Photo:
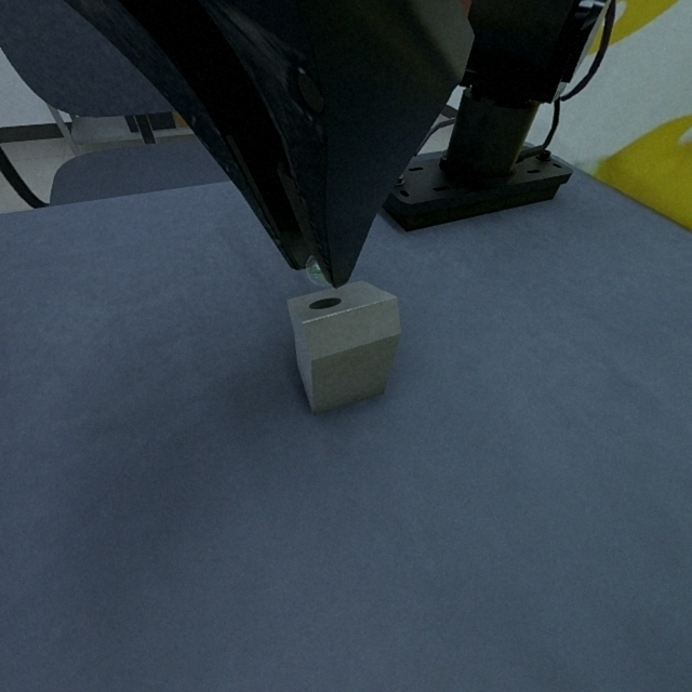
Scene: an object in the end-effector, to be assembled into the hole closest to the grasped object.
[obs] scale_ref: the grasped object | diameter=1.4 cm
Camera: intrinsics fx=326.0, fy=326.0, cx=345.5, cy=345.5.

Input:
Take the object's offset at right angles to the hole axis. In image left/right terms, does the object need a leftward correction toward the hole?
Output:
Yes
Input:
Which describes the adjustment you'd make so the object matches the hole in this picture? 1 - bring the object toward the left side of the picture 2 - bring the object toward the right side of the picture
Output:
1
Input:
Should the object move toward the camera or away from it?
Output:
away
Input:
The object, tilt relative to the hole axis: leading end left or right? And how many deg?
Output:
0°
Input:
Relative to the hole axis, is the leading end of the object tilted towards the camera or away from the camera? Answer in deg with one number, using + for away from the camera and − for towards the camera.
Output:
+2
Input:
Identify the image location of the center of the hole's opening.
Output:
(325, 303)
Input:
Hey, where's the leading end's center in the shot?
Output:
(326, 285)
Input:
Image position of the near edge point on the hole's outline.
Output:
(326, 308)
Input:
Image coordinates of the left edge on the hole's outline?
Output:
(308, 306)
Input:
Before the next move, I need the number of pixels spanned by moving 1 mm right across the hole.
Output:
2.3
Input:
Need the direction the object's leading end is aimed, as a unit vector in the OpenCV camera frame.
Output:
[0.16, 0.88, 0.44]
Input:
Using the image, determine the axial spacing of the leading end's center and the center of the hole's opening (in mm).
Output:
9 mm
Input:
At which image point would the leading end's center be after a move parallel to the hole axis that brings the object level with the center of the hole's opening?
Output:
(330, 304)
